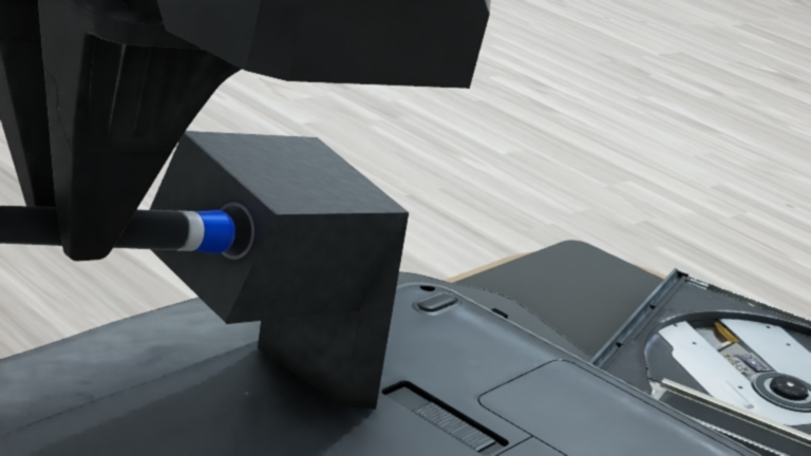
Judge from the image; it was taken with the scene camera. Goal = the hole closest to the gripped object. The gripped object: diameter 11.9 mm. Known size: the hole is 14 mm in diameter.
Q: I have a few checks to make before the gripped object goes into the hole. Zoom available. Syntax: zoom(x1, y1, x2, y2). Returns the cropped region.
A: zoom(120, 140, 300, 320)
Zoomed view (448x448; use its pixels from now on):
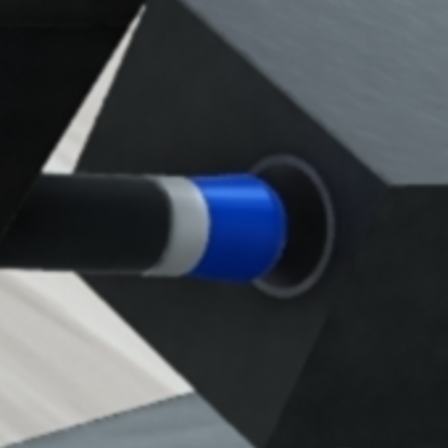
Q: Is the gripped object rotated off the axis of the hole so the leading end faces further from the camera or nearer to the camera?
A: nearer
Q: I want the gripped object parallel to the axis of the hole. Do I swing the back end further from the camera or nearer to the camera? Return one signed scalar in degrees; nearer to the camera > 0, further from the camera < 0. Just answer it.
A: 5
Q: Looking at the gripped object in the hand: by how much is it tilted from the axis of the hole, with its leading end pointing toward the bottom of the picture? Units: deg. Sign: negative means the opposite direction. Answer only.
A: 3
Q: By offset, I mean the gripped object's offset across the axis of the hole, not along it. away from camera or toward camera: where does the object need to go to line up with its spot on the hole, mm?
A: away from camera, 1 mm
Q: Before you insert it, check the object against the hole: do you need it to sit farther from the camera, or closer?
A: Farther
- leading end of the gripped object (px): (259, 229)
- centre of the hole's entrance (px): (282, 225)
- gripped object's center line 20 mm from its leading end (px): (115, 224)
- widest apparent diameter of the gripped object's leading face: 101 px
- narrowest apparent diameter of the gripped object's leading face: 66 px
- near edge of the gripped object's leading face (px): (292, 228)
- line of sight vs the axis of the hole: 45 degrees
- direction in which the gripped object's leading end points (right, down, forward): [0.67, 0.03, 0.74]
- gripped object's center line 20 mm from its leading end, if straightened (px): (125, 233)
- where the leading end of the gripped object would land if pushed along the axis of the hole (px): (287, 228)
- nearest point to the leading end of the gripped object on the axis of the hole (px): (254, 226)
